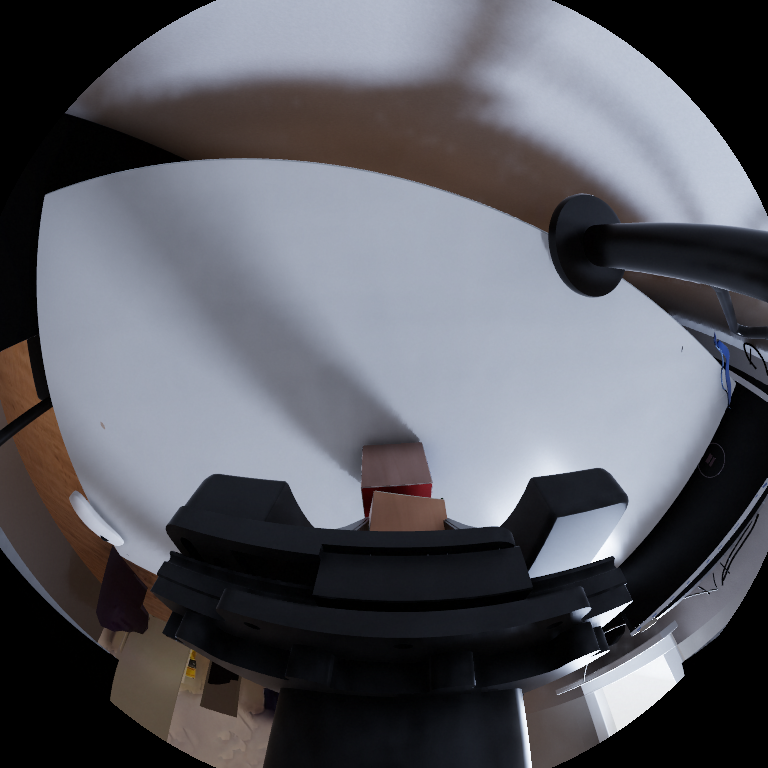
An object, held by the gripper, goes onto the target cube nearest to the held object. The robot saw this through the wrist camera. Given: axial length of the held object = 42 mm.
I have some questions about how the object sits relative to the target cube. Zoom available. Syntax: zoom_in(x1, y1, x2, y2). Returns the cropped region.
zoom_in(340, 440, 470, 570)
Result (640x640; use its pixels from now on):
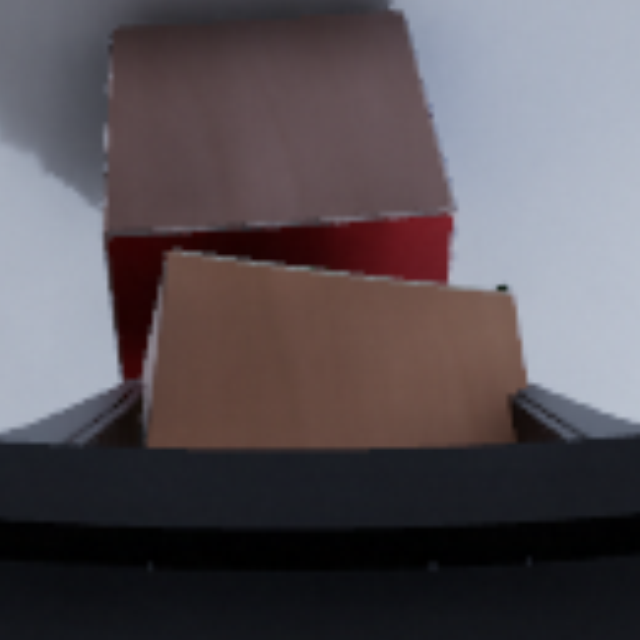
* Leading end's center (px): x=310, y=377
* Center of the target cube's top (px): x=283, y=342
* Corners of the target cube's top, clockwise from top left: x=99, y=232, x=459, y=208, x=440, y=429, x=128, y=451
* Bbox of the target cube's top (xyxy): [99, 208, 459, 451]
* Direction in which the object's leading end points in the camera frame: [0.05, -0.39, 0.92]
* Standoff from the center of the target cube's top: 6.3 mm
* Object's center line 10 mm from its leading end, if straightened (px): x=317, y=442
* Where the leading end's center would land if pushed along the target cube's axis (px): x=305, y=338

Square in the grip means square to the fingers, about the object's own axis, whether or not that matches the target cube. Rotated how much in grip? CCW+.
-11.3°

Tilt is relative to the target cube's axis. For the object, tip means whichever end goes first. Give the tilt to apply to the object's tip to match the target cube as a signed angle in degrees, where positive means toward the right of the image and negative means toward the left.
-5.0°

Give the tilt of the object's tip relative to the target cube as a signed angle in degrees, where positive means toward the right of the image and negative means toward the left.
+5.0°

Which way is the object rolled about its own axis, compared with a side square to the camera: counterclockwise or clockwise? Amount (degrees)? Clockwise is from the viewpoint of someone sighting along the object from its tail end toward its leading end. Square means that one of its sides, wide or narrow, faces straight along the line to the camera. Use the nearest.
Clockwise, 11.4°

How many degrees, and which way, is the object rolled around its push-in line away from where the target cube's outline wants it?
11.5° clockwise.

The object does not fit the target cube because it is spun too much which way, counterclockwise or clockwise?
clockwise
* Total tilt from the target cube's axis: 5.0°
